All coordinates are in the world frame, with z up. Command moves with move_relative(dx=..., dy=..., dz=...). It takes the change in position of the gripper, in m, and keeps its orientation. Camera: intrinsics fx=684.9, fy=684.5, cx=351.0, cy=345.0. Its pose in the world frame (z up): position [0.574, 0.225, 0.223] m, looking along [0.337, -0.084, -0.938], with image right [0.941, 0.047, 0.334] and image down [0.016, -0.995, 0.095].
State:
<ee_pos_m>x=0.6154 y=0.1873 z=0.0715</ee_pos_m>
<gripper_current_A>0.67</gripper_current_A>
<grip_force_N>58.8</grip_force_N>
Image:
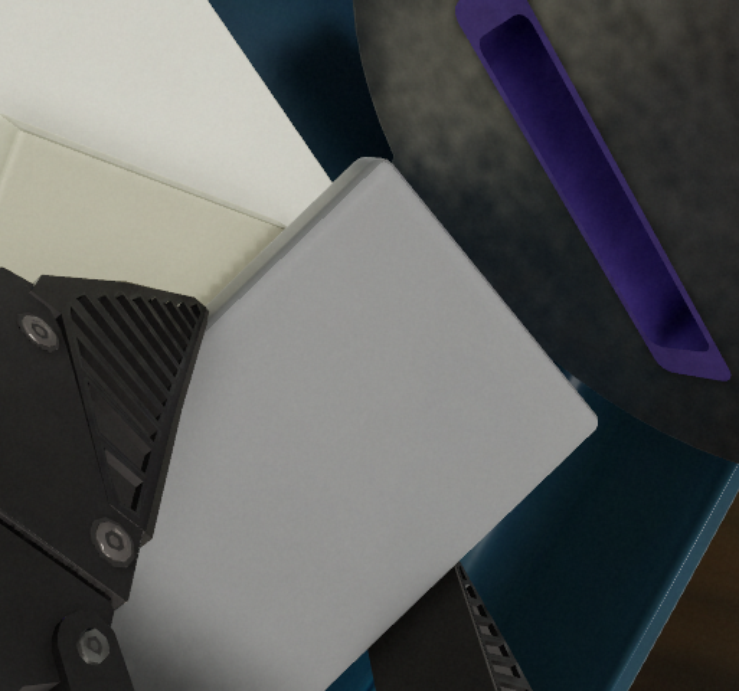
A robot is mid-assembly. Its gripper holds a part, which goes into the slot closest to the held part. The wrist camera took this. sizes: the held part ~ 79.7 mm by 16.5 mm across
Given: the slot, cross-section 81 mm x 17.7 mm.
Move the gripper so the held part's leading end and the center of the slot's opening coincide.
move_relative(dx=0.0188, dy=0.0207, dz=0.0082)
